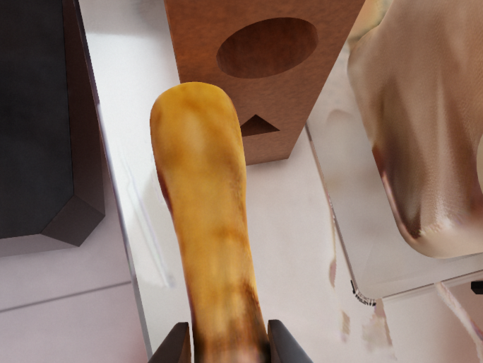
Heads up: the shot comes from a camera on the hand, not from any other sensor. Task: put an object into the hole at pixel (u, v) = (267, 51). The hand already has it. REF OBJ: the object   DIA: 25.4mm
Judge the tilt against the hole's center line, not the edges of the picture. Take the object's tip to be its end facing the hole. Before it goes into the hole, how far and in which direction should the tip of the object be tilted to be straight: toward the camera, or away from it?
4° toward the camera
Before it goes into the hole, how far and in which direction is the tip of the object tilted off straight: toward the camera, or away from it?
4° away from the camera
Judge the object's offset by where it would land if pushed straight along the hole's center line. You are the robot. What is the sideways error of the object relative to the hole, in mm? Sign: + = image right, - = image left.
-24.9 mm
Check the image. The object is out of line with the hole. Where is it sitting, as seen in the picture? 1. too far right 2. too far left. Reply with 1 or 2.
2
